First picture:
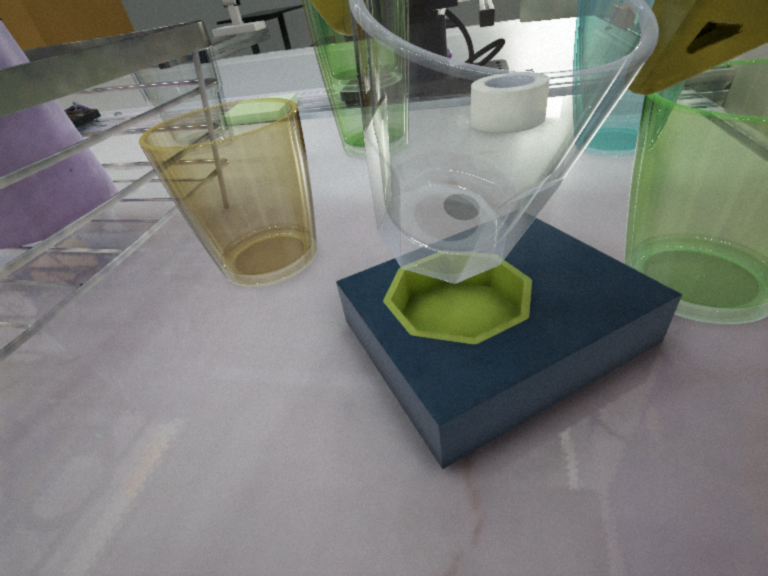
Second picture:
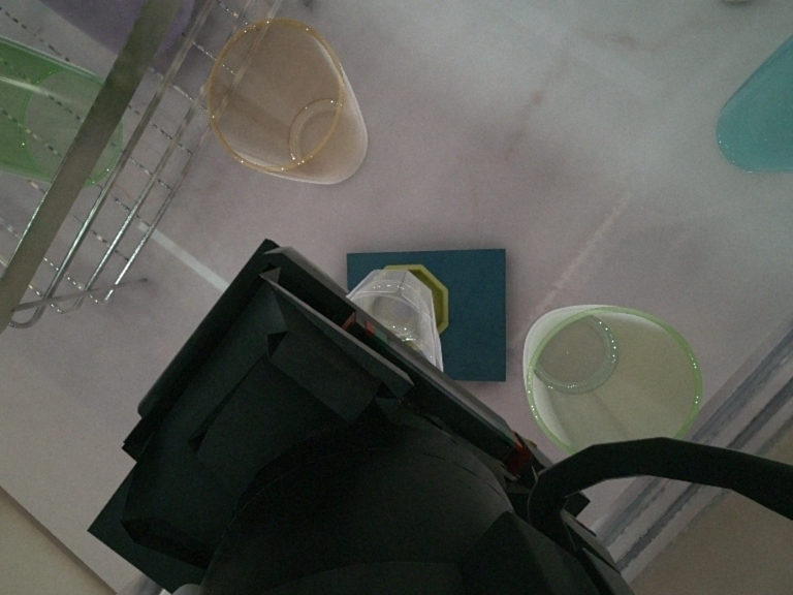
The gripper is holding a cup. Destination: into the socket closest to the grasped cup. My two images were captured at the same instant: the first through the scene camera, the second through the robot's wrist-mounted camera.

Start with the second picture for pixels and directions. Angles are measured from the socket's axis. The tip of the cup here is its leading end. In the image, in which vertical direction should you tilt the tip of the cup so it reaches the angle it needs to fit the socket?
Down
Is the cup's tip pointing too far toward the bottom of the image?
No
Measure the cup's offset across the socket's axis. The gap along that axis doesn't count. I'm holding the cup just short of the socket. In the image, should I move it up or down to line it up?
down
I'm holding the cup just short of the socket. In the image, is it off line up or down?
up
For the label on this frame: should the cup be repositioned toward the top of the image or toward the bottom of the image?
Bottom
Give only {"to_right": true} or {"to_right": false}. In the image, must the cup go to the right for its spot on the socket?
{"to_right": true}
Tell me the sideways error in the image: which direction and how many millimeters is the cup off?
Left, 2 mm
